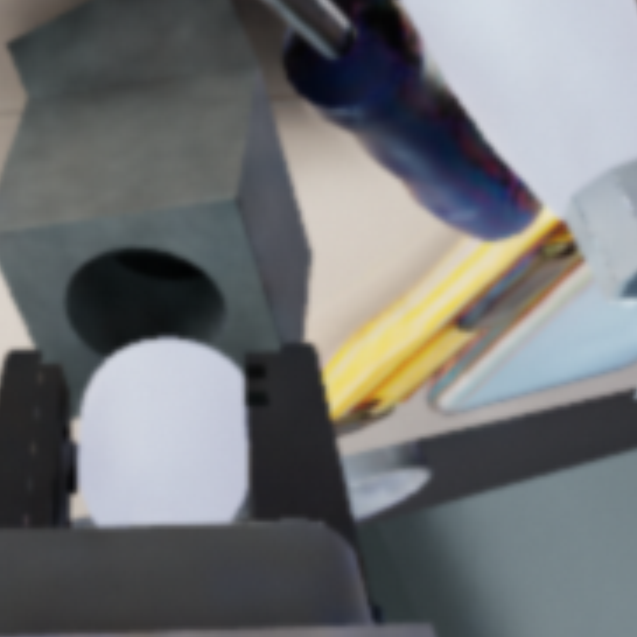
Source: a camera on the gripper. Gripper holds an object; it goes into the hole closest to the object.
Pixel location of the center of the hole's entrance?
x=146, y=311

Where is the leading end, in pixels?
x=170, y=407

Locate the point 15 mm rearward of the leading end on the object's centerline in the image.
x=160, y=500

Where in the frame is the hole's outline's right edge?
x=226, y=327

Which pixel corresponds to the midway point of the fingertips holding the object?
x=163, y=407

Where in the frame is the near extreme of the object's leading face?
x=184, y=336

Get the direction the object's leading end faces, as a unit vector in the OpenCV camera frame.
[0.01, -0.55, 0.84]

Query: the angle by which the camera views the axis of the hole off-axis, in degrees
43°

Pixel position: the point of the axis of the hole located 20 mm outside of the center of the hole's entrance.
x=119, y=437

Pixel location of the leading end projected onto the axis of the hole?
x=122, y=420

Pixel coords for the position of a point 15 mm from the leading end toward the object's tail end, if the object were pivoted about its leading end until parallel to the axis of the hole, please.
x=150, y=515

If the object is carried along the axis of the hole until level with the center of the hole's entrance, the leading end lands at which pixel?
x=190, y=298

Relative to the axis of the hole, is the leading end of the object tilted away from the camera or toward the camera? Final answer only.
away

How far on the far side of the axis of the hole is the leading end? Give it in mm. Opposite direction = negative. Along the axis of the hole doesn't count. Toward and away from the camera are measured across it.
-3.3

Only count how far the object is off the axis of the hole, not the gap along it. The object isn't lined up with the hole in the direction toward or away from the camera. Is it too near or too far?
Too near

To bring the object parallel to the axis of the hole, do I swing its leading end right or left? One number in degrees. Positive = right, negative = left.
3

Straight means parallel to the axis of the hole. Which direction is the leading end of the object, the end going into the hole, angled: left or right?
left

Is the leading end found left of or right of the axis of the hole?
right

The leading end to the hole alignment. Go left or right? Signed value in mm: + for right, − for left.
-4.7
